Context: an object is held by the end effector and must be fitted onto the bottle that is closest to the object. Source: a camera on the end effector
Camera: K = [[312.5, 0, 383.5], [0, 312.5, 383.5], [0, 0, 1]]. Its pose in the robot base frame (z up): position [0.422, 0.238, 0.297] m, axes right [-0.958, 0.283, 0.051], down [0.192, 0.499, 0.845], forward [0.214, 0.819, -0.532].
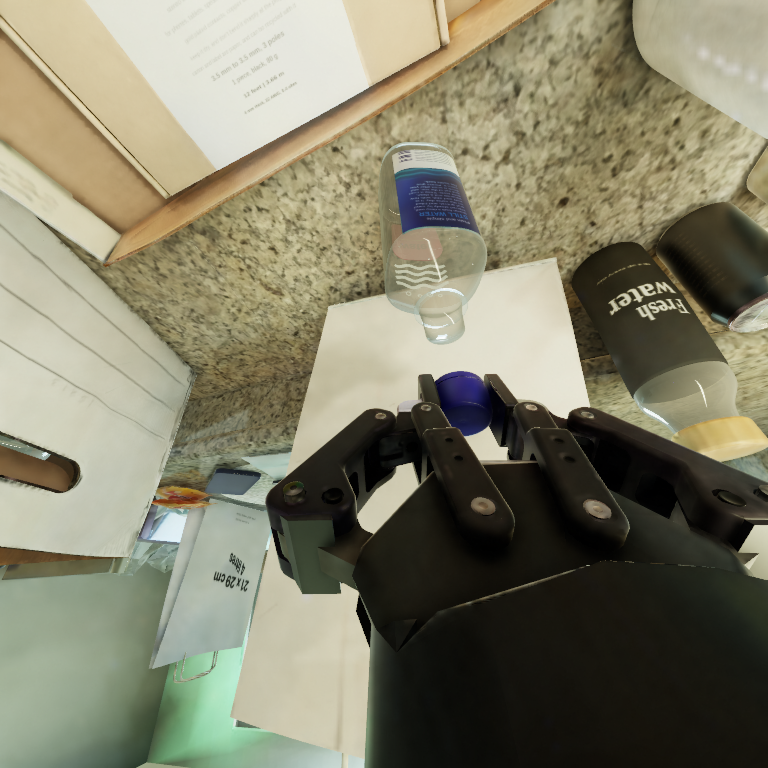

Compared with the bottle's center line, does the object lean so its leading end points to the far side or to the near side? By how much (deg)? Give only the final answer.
Far side, 12°

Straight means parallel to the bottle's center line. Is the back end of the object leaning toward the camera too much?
Yes

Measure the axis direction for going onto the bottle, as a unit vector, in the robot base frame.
[0.00, 0.00, -1.00]

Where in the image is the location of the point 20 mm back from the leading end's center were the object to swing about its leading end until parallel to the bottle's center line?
(464, 423)

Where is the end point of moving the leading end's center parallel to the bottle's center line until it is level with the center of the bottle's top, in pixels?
(446, 336)

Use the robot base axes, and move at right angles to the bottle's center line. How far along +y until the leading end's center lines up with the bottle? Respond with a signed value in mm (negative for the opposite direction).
-4

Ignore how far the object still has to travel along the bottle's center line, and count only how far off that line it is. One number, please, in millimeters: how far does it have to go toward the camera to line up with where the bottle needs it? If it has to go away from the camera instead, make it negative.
+4 mm

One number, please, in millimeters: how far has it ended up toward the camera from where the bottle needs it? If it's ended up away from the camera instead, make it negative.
-4 mm

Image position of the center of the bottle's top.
(445, 332)

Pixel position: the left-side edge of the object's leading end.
(430, 394)

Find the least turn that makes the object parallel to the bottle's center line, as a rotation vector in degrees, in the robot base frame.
[-12, -1, 0]

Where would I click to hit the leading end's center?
(457, 389)

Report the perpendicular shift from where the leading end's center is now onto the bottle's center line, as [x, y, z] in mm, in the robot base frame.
[0.1, -3.7, 0.0]

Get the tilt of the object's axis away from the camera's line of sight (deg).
48°

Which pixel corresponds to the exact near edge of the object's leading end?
(453, 370)

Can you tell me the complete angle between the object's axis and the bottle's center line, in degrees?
12°
